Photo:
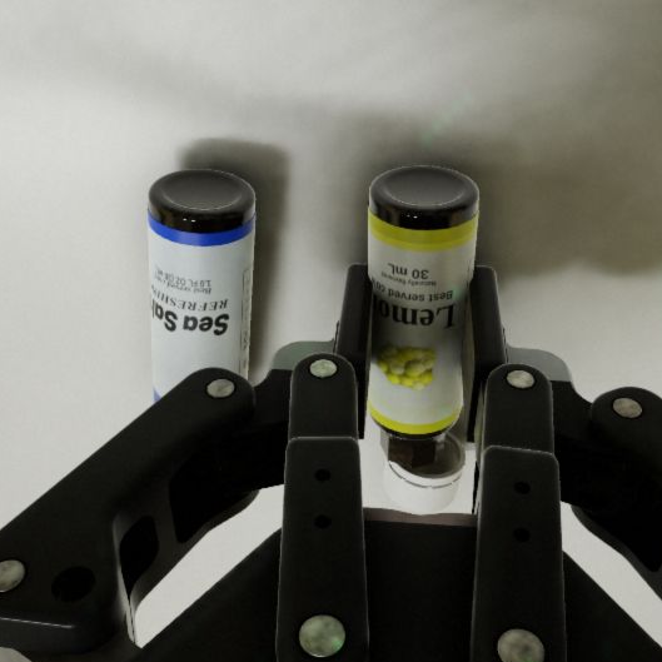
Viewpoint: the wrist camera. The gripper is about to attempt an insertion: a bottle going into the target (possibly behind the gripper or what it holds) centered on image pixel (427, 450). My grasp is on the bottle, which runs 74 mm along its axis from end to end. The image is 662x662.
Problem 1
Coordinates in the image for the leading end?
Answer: [412, 445]

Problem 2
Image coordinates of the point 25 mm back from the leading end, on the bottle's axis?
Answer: [415, 370]

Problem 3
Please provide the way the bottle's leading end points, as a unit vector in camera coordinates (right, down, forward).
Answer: [0.01, 0.83, 0.55]

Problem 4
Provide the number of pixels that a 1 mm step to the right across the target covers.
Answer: 3.8

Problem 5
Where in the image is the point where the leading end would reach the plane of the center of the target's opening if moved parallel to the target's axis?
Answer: [410, 452]

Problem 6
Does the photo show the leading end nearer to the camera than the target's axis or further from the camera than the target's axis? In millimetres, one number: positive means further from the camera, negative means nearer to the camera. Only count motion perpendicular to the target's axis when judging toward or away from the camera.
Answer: -2

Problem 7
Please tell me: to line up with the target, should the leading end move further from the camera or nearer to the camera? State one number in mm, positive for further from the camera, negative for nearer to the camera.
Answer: 2

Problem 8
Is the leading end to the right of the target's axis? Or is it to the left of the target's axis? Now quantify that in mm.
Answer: 4 mm left

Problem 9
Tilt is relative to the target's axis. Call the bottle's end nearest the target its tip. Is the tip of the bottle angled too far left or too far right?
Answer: Too far right
